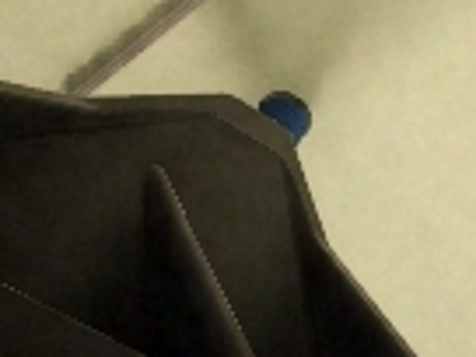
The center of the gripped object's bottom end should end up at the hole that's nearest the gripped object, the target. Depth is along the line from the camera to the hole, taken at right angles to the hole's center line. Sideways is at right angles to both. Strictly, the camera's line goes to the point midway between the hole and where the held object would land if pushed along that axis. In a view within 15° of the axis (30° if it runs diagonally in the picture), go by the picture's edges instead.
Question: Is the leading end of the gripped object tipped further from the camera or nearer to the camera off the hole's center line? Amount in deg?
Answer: Unclear from this view: somewhere between 20° nearer and 8° further. I'd look again from closer, or from another side.
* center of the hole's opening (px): (284, 116)
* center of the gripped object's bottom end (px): (282, 120)
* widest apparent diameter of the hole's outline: 57 px
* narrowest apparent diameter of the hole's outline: 47 px
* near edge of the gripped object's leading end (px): (294, 100)
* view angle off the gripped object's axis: 30°
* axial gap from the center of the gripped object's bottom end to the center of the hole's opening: 2 mm
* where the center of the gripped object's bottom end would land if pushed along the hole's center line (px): (285, 114)
